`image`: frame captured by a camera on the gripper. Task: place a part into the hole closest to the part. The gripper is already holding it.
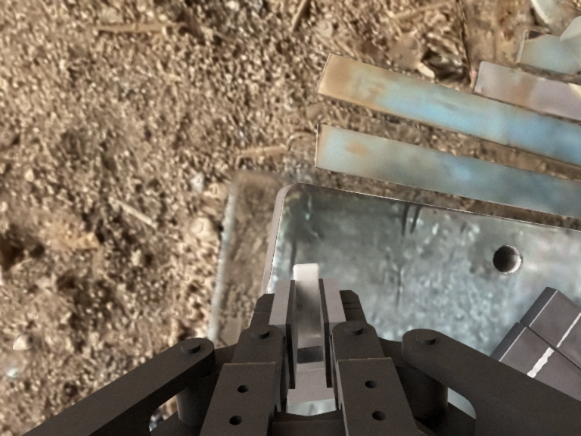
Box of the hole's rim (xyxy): [294, 346, 325, 363]
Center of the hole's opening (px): (309, 354)
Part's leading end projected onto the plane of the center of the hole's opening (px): (311, 349)
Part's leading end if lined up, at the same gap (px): (309, 341)

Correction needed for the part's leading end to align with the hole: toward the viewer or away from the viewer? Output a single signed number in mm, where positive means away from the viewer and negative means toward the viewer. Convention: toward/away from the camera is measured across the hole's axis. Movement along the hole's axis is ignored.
-2.4

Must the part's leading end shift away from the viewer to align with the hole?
No

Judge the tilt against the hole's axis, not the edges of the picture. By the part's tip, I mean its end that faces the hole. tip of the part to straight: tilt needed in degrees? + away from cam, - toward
+27°
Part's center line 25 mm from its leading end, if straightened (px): (308, 287)
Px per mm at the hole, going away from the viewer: 2.1
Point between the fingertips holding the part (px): (308, 310)

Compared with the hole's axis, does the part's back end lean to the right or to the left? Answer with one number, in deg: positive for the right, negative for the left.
0
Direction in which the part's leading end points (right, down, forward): [0.06, 0.99, 0.10]
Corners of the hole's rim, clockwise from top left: (294, 349), (322, 346), (325, 360), (296, 363)
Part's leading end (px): (310, 336)

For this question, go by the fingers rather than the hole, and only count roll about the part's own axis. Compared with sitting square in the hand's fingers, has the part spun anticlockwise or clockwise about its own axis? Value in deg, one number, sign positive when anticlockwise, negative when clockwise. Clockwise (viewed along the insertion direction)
5
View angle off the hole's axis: 39 degrees
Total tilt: 27 degrees
